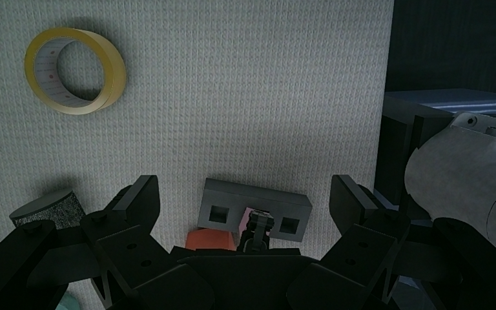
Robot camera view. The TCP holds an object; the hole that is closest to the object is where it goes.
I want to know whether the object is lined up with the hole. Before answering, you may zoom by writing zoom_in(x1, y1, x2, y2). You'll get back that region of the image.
zoom_in(200, 180, 300, 280)
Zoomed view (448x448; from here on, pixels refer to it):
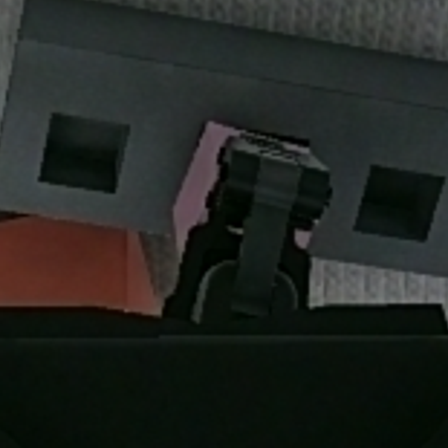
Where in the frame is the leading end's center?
(240,179)
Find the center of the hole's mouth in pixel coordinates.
(243,179)
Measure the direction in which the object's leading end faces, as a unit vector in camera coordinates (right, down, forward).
[-0.05, -0.32, 0.95]
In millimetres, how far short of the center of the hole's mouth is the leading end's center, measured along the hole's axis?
8.0 mm
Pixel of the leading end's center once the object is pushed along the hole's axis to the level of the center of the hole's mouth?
(238,167)
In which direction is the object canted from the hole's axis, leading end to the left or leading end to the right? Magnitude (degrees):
1° right
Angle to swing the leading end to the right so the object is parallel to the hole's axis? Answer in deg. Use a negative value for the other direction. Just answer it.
-1
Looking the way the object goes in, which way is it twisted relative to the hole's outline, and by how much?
Clockwise, 7°
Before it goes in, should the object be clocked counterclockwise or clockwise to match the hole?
counterclockwise
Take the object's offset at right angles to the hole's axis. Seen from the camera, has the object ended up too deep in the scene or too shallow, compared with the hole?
Too shallow
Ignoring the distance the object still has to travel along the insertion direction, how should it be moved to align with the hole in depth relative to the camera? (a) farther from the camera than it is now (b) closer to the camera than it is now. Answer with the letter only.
a
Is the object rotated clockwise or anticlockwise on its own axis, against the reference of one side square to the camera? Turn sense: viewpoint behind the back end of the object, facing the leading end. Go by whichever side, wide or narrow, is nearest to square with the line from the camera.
Clockwise
